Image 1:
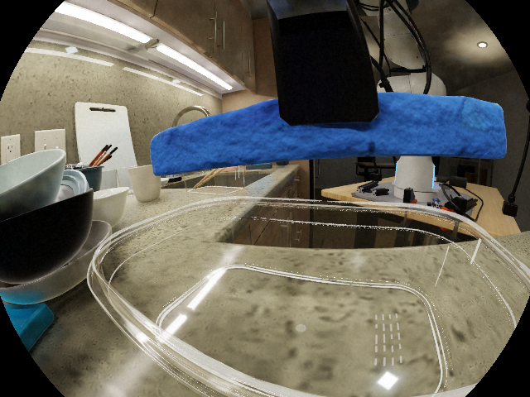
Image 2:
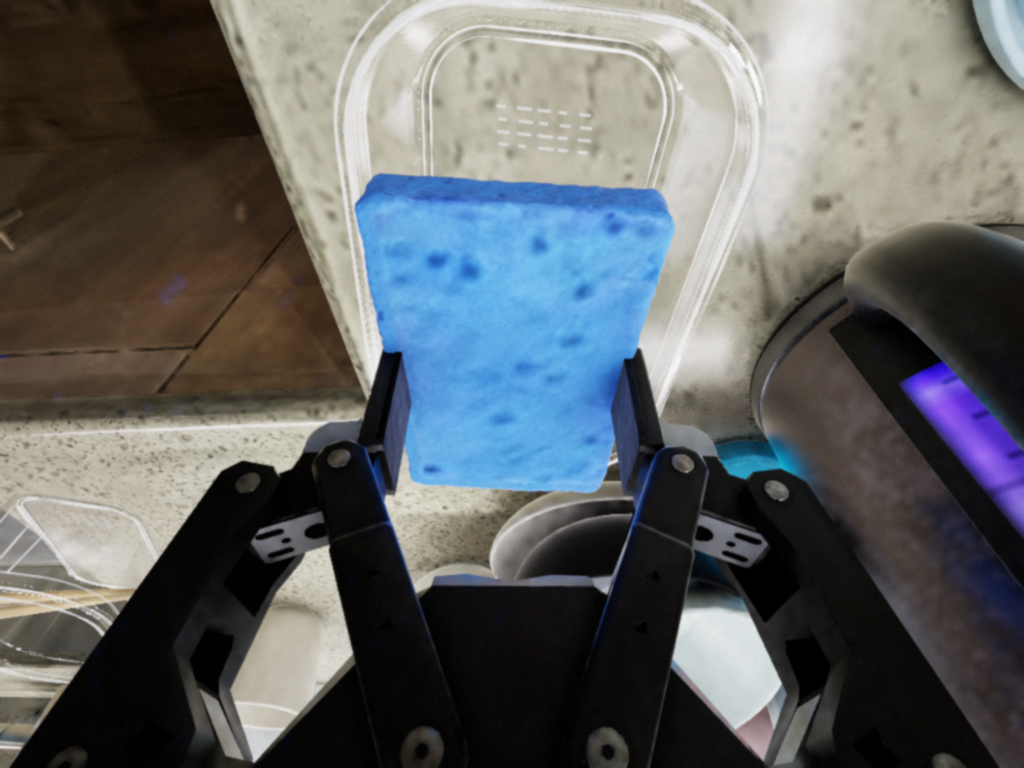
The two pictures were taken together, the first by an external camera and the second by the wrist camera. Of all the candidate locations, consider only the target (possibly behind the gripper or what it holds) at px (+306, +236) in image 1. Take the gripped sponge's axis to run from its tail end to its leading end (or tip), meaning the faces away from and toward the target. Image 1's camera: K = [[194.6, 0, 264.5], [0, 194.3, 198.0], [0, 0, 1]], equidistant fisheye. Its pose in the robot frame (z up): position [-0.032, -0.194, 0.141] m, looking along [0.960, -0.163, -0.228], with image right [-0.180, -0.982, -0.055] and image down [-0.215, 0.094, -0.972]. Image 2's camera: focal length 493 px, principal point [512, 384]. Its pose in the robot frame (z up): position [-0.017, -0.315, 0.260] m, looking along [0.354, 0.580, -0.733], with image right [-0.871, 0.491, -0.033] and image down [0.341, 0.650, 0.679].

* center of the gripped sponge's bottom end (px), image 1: [327, 156]
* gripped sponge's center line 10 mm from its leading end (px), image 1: [324, 131]
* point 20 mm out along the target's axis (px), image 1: [306, 187]
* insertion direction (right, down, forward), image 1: [0.06, 0.97, 0.23]
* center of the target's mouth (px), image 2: [529, 318]
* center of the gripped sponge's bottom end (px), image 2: [511, 355]
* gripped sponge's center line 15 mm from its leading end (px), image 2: [509, 389]
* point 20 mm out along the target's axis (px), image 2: [529, 351]
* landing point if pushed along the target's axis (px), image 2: [514, 300]
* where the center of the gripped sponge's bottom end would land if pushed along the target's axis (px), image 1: [326, 232]

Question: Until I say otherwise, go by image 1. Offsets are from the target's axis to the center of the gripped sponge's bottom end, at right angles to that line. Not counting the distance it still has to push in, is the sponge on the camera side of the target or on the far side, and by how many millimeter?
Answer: On the far side, 5 mm.

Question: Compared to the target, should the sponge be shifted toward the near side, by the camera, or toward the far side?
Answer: Toward the near side, 5 mm.

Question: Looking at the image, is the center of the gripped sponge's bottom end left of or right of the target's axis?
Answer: right

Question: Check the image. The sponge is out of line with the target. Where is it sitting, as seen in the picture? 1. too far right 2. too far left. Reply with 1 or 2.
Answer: 1

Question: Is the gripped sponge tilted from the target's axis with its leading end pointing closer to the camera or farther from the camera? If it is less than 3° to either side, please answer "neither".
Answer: neither

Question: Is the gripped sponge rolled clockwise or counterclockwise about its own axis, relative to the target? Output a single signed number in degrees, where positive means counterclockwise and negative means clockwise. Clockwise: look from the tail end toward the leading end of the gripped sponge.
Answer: 3.3

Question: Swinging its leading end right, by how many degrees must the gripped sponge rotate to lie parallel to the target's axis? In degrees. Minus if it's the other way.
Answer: -3.1
